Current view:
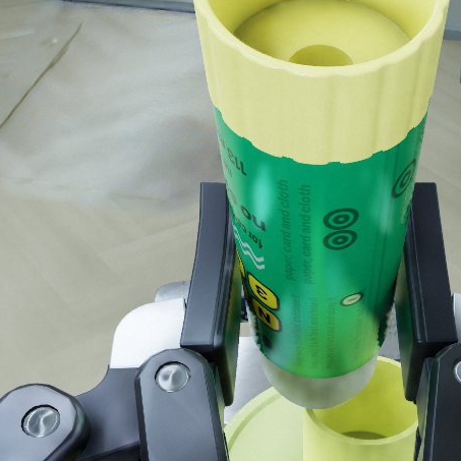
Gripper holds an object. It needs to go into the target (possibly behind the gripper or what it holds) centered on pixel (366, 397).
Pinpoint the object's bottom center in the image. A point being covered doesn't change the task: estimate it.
[319, 362]
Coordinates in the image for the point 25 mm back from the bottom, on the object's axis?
[319, 313]
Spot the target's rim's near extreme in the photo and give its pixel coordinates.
[366, 440]
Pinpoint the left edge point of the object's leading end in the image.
[267, 359]
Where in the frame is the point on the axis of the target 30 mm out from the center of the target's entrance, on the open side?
[374, 300]
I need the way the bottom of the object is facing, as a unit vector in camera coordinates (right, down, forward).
[-0.08, 0.43, 0.90]
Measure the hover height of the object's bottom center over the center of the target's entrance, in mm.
7.9
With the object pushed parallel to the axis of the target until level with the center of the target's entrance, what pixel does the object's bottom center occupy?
[318, 385]
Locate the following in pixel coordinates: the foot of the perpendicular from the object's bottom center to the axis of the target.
[368, 373]
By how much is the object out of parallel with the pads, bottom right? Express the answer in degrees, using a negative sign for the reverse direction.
0
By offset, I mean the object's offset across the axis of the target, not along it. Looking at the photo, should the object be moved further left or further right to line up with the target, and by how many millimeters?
Further right, 11.9 mm
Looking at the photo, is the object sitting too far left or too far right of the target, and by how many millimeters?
Too far left, 11.9 mm
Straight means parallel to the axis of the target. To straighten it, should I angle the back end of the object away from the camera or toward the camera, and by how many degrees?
Away from the camera, 23 degrees
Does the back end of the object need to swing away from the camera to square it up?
Yes
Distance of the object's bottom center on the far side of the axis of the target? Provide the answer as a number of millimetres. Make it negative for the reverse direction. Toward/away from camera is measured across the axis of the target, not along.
+3.2
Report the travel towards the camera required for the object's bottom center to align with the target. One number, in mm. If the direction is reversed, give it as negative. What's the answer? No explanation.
+3.2
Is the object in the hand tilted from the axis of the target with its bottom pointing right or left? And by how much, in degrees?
1 degree left
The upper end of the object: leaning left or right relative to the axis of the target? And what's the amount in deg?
1 degree right
